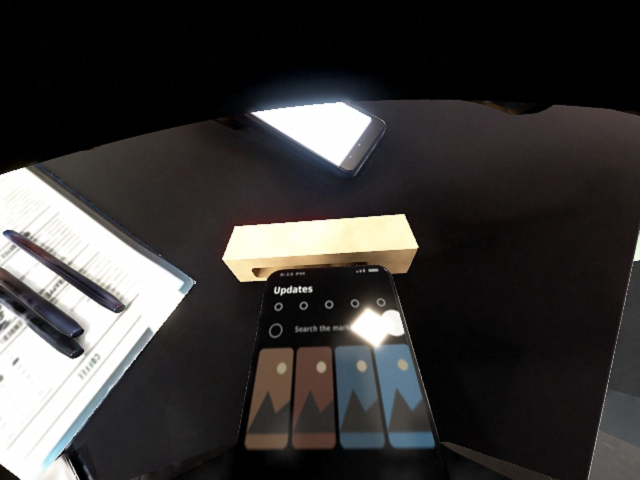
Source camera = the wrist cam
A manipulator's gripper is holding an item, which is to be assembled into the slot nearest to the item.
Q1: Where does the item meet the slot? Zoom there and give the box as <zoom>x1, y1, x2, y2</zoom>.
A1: <zoom>160, 160, 480, 480</zoom>
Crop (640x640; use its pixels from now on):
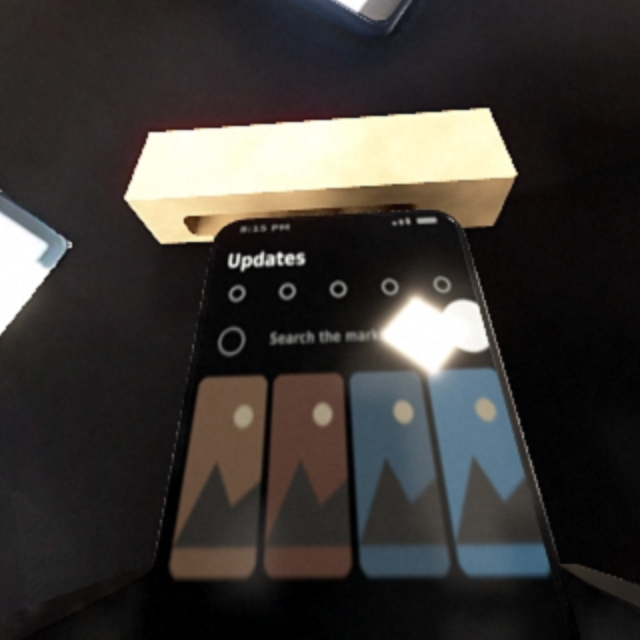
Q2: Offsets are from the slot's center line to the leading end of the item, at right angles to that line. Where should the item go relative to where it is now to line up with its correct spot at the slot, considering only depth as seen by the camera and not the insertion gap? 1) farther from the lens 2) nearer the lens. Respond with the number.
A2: 1
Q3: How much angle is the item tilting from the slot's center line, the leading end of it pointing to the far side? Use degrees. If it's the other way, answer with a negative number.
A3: -0.5
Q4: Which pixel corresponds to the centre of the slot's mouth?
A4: (300, 220)
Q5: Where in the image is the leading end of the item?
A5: (335, 218)
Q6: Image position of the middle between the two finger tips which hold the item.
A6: (346, 608)
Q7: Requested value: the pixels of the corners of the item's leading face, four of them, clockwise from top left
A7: (228, 216), (444, 205), (439, 219), (234, 230)
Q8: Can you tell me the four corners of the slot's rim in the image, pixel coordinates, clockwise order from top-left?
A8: (179, 216), (421, 202), (417, 223), (192, 236)
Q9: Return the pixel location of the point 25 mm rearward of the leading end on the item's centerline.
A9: (339, 296)
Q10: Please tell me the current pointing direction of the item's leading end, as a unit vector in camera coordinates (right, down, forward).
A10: [-0.01, -0.76, 0.65]
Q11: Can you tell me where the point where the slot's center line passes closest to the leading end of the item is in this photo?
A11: (300, 232)
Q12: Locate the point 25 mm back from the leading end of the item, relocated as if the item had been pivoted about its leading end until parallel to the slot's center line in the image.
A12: (338, 295)
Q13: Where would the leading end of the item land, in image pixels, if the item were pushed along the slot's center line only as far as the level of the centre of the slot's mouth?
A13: (334, 205)
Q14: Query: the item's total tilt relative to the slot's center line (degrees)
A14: 0.6
